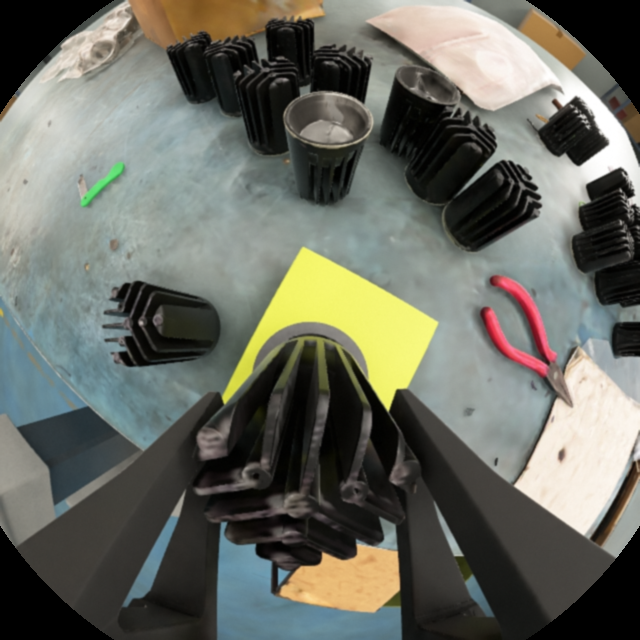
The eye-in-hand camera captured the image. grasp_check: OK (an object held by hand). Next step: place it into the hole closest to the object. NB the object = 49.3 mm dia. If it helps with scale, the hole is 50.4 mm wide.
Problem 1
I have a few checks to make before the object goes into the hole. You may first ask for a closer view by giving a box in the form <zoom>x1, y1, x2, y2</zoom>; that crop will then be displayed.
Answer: <zoom>190, 250, 450, 510</zoom>
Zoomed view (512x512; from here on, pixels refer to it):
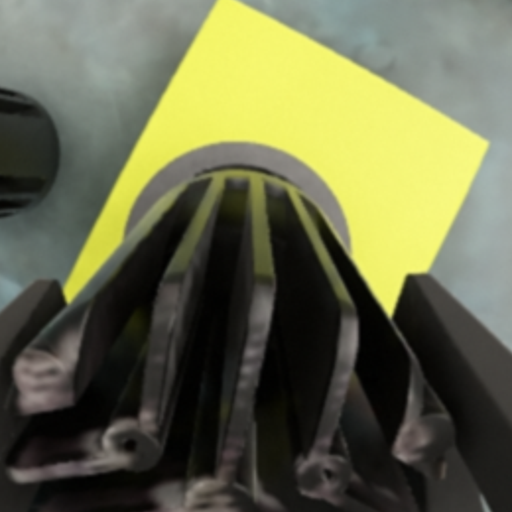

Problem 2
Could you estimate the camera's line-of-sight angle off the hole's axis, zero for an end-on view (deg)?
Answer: 10°

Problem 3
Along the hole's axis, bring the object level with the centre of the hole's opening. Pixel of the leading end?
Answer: (236,261)

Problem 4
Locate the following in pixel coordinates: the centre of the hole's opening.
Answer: (236,257)

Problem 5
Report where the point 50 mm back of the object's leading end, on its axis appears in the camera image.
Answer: (228,383)

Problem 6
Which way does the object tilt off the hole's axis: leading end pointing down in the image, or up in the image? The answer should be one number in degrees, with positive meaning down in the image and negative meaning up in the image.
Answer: -4

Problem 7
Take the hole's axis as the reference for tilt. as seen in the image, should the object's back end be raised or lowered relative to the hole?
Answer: it should be raised.

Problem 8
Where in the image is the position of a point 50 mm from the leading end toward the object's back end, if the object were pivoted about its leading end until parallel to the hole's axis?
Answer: (234,359)

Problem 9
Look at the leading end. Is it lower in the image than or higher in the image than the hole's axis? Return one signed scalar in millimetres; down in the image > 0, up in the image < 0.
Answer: 0.9

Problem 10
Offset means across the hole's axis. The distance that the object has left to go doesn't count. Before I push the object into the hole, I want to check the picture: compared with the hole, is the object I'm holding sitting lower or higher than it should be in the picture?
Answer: lower

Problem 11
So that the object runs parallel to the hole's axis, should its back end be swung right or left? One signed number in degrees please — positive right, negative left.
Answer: 1

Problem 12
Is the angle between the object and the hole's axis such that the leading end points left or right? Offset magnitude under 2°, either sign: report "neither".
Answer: neither

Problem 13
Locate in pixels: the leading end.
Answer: (236,278)
